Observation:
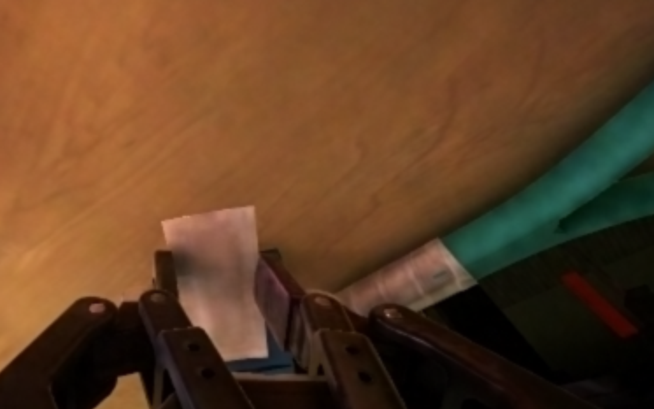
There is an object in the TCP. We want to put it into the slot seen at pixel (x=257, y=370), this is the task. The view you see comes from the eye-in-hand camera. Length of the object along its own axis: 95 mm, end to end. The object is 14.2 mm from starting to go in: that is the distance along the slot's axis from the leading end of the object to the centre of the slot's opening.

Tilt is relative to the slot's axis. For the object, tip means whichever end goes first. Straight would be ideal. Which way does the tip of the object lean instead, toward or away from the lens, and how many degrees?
Toward the lens, 6°
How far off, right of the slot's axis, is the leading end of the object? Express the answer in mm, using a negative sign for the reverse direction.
-11.2
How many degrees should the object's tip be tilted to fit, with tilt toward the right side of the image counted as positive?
4°
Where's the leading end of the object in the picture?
[232, 360]
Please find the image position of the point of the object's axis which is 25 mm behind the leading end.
[227, 329]
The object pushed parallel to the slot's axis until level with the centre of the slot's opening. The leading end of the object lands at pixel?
[236, 373]
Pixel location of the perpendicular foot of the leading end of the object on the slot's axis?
[254, 357]
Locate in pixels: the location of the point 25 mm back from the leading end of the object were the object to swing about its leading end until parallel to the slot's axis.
[224, 334]
